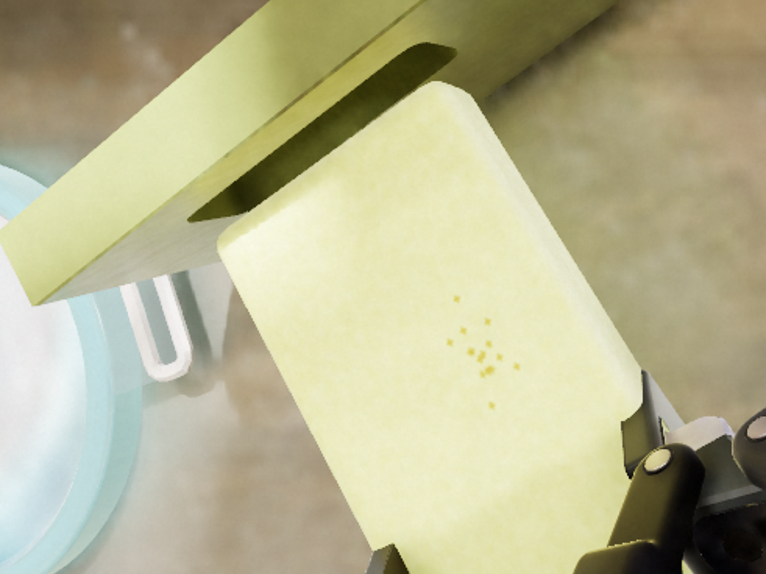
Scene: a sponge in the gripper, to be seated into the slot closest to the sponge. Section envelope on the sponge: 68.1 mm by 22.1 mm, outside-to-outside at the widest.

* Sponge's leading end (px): [337, 160]
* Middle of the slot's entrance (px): [323, 136]
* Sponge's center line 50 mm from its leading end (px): [444, 347]
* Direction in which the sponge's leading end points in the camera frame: [-0.52, -0.83, 0.21]
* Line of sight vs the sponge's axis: 72.6 deg
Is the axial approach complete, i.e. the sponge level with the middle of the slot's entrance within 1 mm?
No
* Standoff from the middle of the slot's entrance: 4.7 mm
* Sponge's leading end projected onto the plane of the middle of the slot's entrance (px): [327, 143]
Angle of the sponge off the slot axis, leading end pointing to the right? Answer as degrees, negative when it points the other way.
0.8
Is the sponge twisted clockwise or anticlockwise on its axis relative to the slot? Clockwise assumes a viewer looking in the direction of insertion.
Clockwise
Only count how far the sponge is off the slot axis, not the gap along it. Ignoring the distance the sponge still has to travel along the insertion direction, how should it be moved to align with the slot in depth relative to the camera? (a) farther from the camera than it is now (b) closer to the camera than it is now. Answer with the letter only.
b
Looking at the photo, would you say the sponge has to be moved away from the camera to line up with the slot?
No
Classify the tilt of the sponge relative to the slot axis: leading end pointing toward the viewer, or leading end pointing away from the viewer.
Away
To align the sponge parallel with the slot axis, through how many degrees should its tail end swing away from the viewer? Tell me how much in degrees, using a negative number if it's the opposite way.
3.0
